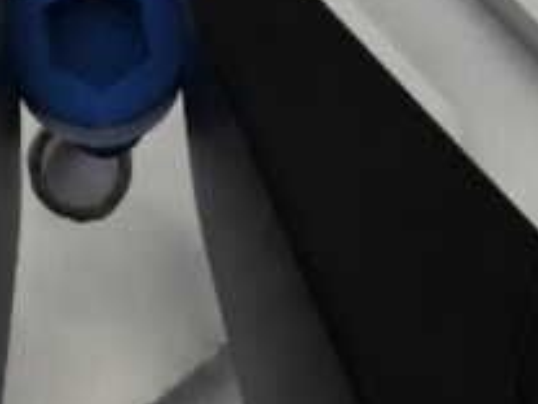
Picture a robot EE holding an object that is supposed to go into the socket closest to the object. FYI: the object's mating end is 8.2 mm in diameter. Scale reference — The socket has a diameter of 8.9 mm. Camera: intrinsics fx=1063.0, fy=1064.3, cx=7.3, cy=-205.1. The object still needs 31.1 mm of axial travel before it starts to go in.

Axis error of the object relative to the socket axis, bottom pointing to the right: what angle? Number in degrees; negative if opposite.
1
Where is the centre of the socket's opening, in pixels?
(79, 164)
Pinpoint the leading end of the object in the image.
(103, 111)
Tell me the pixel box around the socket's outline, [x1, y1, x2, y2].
[41, 125, 117, 204]
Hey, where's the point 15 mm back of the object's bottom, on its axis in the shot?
(99, 74)
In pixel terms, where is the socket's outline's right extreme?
(118, 163)
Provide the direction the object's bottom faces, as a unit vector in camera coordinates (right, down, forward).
[0.10, 0.46, 0.88]
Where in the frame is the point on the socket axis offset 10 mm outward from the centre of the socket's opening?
(77, 150)
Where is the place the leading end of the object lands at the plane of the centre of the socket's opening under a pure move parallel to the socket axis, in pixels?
(102, 162)
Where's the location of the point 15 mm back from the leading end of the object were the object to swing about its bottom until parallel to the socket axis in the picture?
(104, 75)
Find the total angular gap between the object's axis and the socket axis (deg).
1 degree
